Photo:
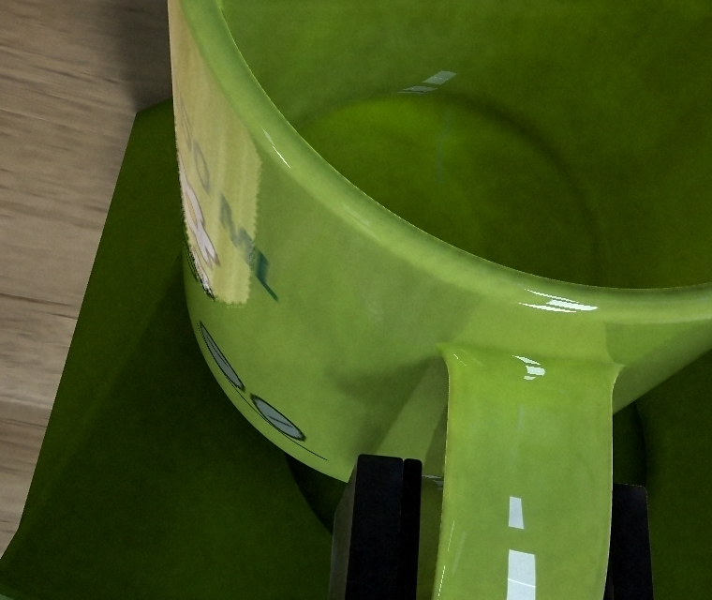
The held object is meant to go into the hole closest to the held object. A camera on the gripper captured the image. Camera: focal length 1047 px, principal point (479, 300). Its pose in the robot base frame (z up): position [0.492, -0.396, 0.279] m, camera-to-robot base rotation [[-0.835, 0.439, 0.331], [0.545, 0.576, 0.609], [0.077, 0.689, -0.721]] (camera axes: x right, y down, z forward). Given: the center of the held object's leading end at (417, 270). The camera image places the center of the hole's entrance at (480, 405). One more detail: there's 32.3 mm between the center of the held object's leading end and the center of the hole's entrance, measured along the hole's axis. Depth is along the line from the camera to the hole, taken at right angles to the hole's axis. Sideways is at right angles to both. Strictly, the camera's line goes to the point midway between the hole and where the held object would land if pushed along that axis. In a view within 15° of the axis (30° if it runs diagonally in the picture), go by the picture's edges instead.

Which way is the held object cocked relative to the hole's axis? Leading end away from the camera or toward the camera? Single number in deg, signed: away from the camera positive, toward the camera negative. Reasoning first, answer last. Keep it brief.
Leading end at (417, 270)
50 mm back along its center line: (484, 140)
If it were straight, that would be at (500, 88)
The difference has a component of 48.6 px toward the camera
At about 4.91 px/mm, that's 48.6 / 4.91 = 9.9 mm
Its back end leans asin(9.9 / 50) = 11° that way, so its leading end points away from the camera
Answer: 11
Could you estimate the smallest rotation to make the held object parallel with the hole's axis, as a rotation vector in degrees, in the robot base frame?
[7, -9, -3]
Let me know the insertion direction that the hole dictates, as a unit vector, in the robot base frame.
[0.74, 0.63, -0.25]
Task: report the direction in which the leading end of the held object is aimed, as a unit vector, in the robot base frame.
[0.66, 0.62, -0.43]
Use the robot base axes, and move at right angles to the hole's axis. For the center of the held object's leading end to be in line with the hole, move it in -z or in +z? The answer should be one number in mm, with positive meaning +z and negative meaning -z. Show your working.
Move right ≈ 24.1 mm, along [-0.51, 0.76, 0.40]
Move away from the camera ≈ 1.0 mm, along [-0.44, 0.17, -0.88]
z: 24.1 × 0.4 + 1.0 × -0.88 = 8.8 mm
Answer: 8.8
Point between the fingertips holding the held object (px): (485, 494)
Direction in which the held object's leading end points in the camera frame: [-0.25, 0.35, 0.91]
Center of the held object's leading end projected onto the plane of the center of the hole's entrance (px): (379, 353)
